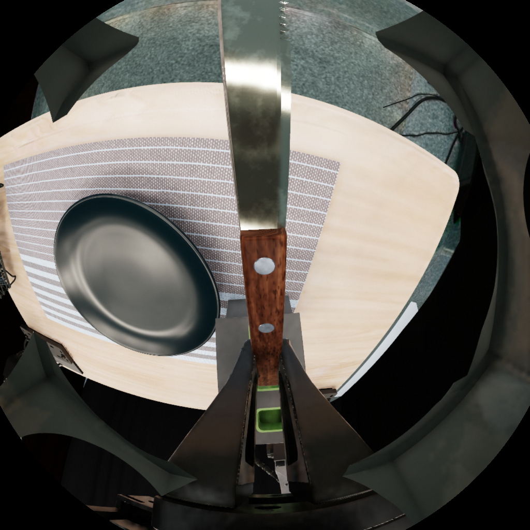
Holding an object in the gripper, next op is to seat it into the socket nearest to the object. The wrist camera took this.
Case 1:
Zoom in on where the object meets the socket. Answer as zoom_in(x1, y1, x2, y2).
zoom_in(230, 320, 340, 430)
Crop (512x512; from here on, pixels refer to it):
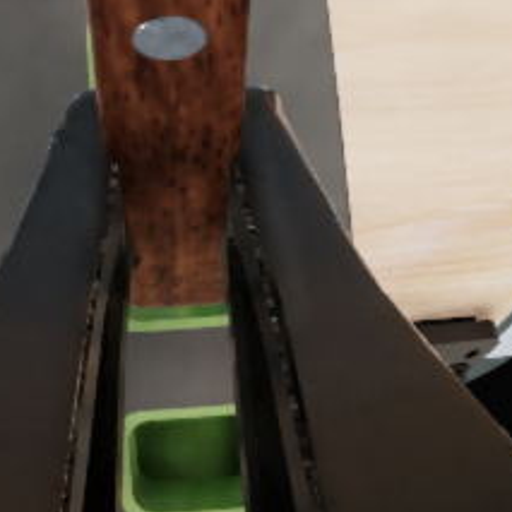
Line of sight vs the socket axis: 6.3 deg
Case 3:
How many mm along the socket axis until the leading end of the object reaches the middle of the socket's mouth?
Can't tell exactly from nearly end-on: probably 18 to 35 mm. A side view would help.
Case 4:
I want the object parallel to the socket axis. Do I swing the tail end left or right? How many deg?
0.2 deg right
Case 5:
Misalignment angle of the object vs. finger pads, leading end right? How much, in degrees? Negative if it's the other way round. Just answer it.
0.7
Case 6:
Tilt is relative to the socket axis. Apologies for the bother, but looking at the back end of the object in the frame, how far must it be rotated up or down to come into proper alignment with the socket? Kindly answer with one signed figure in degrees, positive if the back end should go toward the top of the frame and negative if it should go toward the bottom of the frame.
-27.9°
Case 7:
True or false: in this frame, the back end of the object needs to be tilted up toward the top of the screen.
False
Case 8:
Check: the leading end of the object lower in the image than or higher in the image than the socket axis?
Higher
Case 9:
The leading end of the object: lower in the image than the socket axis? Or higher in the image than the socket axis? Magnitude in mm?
2 mm higher
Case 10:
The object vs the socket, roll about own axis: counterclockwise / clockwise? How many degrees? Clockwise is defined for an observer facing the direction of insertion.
1.2 deg clockwise
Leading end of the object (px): (176, 275)
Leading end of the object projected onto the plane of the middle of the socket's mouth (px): (177, 257)
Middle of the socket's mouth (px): (179, 268)
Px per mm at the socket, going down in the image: 6.0
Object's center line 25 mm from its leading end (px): (174, 196)
